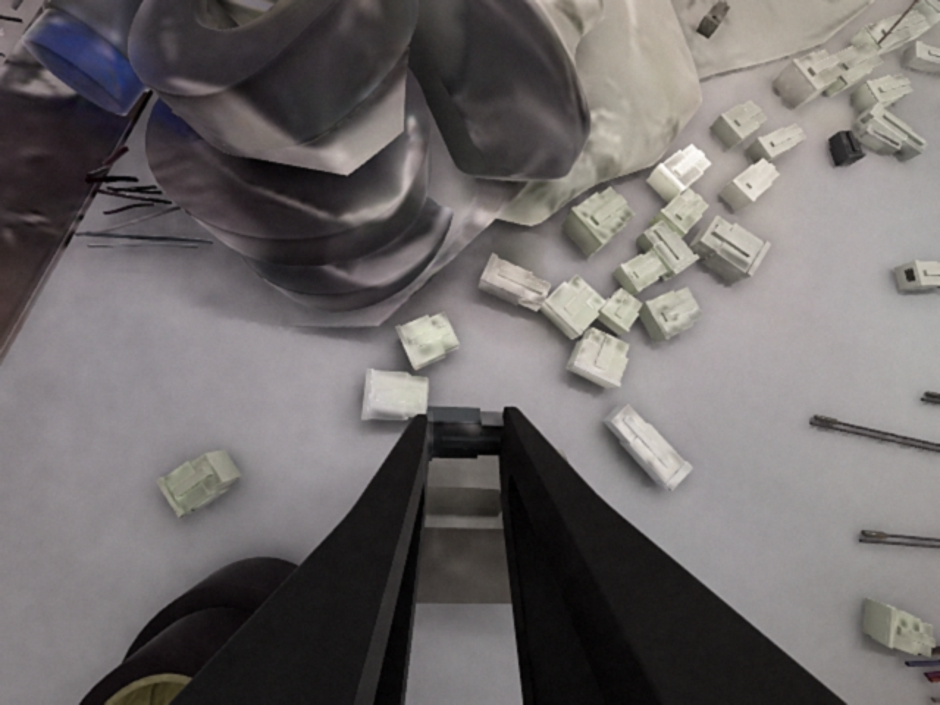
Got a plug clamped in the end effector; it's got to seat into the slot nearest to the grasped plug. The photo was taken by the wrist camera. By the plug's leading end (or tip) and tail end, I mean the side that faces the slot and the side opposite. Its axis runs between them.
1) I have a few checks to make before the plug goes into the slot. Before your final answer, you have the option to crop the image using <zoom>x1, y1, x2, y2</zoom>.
<zoom>360, 370, 550, 560</zoom>
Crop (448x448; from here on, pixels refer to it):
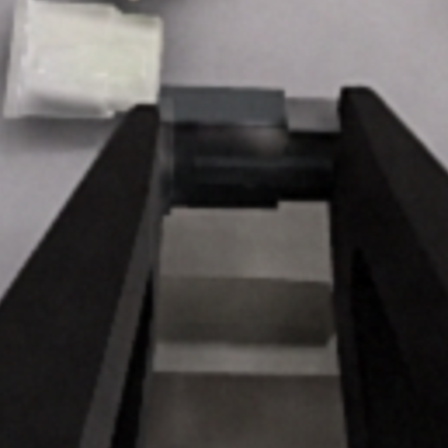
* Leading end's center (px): (245, 194)
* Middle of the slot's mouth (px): (238, 309)
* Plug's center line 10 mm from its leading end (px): (251, 121)
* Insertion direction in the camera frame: [-0.06, 0.94, 0.35]
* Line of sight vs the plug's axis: 45°
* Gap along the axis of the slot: 16 mm
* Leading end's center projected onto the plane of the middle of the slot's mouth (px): (237, 306)

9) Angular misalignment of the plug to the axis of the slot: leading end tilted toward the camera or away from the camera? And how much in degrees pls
Away, 7°

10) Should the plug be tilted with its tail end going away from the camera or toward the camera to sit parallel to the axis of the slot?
Away

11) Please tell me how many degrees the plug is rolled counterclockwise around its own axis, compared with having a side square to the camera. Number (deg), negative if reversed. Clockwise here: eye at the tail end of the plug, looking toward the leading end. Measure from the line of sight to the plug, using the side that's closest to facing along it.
5

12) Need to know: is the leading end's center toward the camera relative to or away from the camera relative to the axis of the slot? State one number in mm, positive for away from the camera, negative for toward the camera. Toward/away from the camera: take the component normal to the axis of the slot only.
0
